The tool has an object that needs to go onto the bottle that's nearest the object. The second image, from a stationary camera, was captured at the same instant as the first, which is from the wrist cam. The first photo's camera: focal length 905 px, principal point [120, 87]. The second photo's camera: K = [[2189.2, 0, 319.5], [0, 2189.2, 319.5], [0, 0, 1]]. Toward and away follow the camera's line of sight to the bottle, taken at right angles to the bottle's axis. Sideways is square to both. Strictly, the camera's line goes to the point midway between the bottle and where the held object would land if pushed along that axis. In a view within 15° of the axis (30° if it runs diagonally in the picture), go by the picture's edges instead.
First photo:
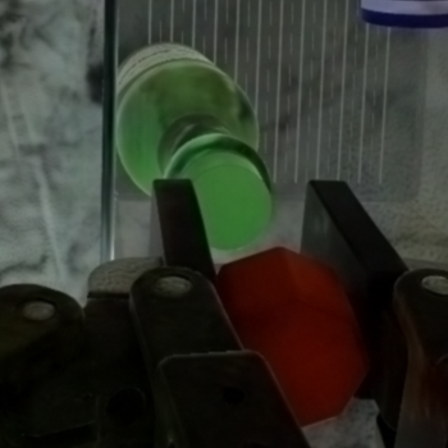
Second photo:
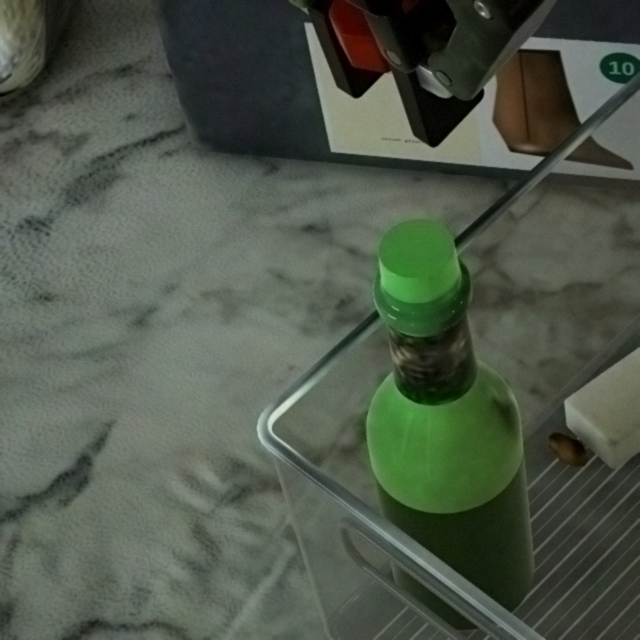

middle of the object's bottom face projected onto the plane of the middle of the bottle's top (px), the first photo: [207, 188]
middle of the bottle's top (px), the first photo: [227, 208]
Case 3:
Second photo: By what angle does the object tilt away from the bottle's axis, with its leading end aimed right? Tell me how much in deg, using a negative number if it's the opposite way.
8
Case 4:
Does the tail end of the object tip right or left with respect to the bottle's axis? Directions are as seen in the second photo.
left
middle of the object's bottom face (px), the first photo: [273, 316]
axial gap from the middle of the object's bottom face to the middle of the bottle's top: 78.4 mm
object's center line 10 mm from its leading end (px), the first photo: [286, 354]
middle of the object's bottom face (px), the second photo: [385, 33]
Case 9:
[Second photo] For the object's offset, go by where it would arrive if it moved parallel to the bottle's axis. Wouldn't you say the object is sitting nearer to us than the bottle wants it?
No
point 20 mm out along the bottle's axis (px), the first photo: [241, 233]
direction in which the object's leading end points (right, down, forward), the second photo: [0.26, 0.48, 0.84]
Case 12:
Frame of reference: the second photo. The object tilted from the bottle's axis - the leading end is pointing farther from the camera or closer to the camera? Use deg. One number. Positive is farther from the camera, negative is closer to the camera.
7
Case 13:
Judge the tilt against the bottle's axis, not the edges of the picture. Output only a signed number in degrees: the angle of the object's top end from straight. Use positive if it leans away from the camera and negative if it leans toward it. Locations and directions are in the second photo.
-7
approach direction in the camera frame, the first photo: [-0.04, -0.15, 0.99]
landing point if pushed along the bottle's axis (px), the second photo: [414, 228]
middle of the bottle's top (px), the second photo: [416, 248]
